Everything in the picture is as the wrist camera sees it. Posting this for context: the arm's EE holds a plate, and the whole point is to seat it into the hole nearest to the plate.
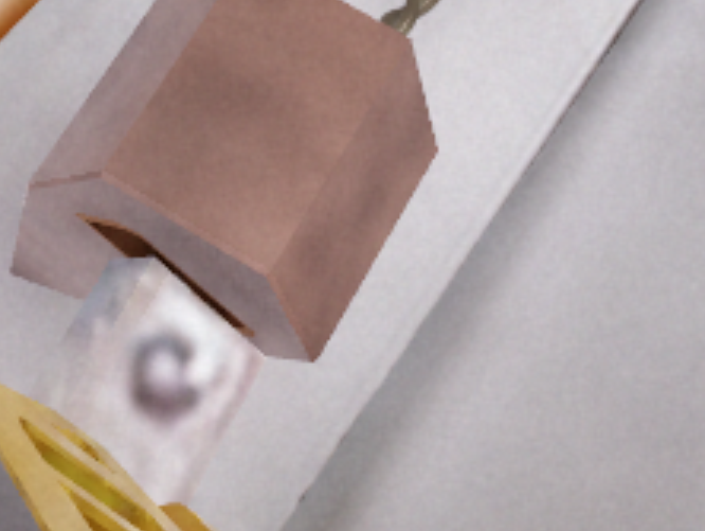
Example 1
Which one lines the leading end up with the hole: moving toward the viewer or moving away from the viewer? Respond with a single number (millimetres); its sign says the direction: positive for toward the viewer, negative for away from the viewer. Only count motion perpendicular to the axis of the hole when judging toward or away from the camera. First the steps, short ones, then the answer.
Leading end at x=197, y=301, hole at x=167, y=275
Gap along the axis ≈ 3.9 mm
Pushed straight in, it lands at x=219, y=266
Its miss has a component of 34.9 px toward the viewer
Scale that way ≈ 3.25 px/mm
Offset = 34.9 / 3.25 = 10.7 mm
Answer: -10.7
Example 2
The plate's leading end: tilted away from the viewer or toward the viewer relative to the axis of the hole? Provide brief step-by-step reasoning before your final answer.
Leading end at x=197, y=301
10 mm back along its center line: x=143, y=396
If it were straight, that would be at x=138, y=395
The difference has a component of 1.5 px toward the viewer
At about 2.18 px/mm, that's 1.5 / 2.18 = 0.7 mm
Its rear end leans asin(0.7 / 10) = 4° that way, so its leading end points away from the viewer
Answer: away
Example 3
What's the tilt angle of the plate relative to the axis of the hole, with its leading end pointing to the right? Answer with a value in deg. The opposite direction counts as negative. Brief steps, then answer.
Leading end at x=197, y=301
10 mm back along its center line: x=143, y=396
If it were straight, that would be at x=138, y=395
The difference has a component of 4.2 px to the right
At about 11.55 px/mm, that's 4.2 / 11.55 = 0.4 mm
Its rear end leans asin(0.4 / 10) = 2° that way, so its leading end points to the left
Answer: -2
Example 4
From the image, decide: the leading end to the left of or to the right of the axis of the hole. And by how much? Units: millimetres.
right, 3.7 mm
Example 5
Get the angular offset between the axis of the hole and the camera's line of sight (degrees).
73 deg
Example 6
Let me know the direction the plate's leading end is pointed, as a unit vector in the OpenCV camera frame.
[0.48, -0.82, 0.31]
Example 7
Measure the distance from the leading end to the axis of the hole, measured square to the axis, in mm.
11.4 mm
